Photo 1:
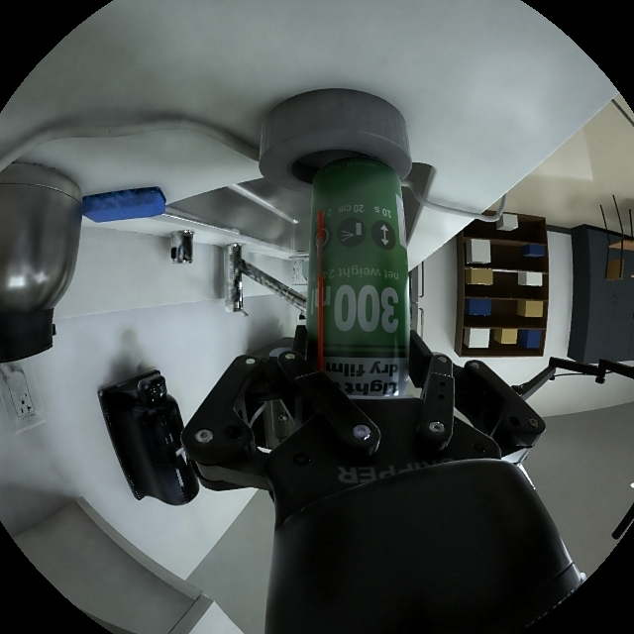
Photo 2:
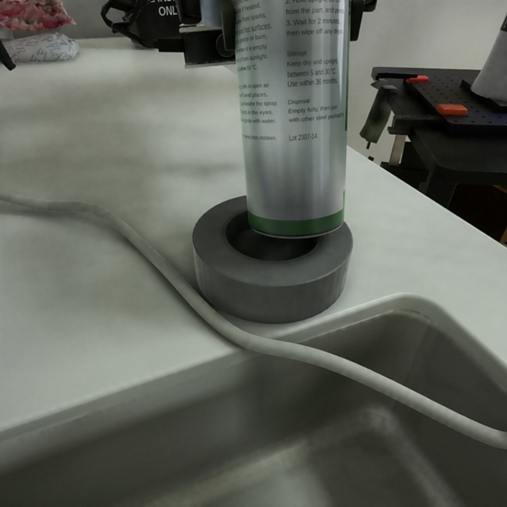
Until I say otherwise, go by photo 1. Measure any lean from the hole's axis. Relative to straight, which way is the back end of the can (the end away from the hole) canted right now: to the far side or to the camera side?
Camera side
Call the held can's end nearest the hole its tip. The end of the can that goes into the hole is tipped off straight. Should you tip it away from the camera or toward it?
toward
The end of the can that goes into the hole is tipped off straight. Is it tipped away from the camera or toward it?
away
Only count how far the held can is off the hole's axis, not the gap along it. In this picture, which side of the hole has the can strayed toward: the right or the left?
It has strayed toward the right.
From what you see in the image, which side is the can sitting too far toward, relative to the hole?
The right
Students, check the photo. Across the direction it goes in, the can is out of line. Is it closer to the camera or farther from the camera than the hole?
Farther
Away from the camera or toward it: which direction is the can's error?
Away from the camera.
